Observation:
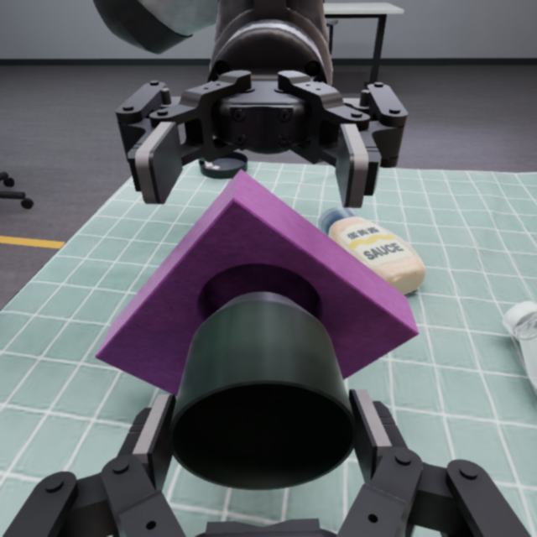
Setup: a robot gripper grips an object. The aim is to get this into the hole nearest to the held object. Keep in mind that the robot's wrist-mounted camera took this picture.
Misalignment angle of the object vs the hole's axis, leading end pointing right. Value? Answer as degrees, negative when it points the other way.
-4

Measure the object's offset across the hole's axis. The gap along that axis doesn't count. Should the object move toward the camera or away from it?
toward

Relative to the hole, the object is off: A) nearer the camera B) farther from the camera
B

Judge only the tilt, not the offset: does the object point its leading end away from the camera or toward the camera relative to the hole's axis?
away

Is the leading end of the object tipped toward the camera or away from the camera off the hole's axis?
away

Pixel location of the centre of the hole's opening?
(259, 313)

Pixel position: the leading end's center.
(260, 326)

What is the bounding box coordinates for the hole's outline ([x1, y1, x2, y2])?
[196, 263, 323, 354]

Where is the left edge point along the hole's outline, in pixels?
(197, 307)

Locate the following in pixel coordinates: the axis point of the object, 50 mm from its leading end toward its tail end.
(262, 403)

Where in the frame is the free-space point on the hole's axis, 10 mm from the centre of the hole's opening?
(258, 326)

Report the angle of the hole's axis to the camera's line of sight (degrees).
45°

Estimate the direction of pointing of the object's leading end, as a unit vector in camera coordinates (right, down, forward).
[-0.03, -0.56, 0.83]

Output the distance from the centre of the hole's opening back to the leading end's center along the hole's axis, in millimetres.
3.1 mm

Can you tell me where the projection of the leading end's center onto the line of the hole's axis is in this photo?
(259, 317)

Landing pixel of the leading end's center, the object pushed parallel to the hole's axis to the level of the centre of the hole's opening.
(261, 322)
